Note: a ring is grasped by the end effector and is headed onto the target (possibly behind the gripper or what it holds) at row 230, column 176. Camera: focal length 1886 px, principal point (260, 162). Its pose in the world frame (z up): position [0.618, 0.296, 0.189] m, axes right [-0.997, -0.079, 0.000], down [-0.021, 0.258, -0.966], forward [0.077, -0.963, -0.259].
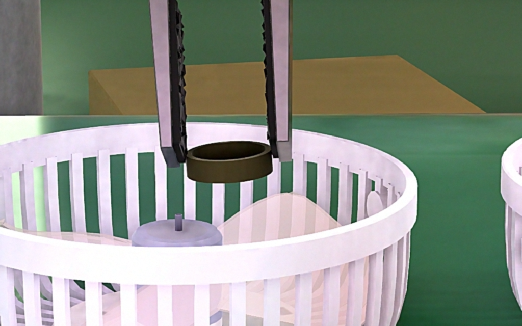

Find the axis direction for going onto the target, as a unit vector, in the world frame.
[0.00, 0.00, -1.00]
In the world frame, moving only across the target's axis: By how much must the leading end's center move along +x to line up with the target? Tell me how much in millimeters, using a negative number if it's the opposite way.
18.0
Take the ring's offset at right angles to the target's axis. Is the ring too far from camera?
No
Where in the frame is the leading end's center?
(230, 172)
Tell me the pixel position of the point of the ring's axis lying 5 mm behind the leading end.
(229, 158)
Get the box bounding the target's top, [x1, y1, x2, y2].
[133, 218, 219, 243]
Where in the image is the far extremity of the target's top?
(177, 218)
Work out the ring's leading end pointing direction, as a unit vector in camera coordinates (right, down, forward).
[0.06, 0.97, 0.24]
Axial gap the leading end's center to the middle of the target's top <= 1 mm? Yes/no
no
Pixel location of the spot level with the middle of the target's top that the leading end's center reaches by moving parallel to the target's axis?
(230, 232)
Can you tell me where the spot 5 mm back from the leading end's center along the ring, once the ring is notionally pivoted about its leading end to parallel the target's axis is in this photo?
(229, 158)
